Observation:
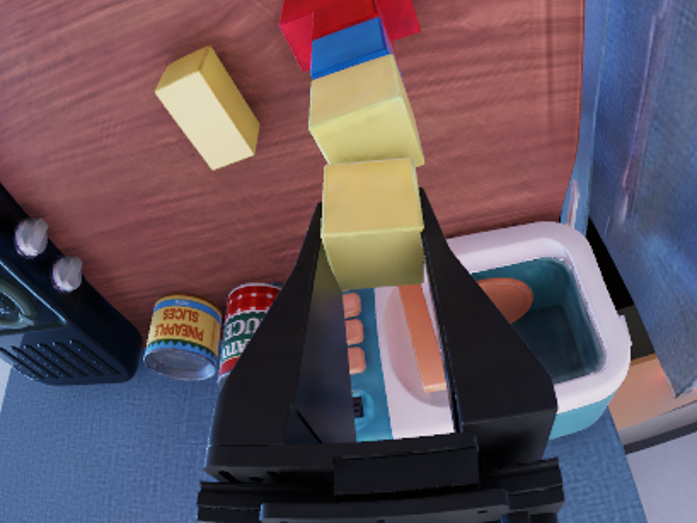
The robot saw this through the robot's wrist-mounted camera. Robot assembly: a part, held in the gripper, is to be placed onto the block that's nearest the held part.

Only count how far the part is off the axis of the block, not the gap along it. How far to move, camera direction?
16.7 mm toward the camera.
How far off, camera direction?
16.7 mm too far from the camera.
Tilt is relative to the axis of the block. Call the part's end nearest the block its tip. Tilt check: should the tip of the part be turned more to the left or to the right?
left
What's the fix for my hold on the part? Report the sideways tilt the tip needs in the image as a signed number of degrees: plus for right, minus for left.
-2°
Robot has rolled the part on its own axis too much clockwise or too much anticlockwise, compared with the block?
clockwise
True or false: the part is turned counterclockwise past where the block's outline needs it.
False
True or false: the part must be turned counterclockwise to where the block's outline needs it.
True
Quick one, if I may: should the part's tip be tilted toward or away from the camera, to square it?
Away
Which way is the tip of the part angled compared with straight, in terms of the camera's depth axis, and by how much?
Toward the camera, 2°
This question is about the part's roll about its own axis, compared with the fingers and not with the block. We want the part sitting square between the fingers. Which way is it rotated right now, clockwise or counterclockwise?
Right now it's rotated clockwise, by 6°.
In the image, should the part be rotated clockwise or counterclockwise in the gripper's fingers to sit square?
counterclockwise
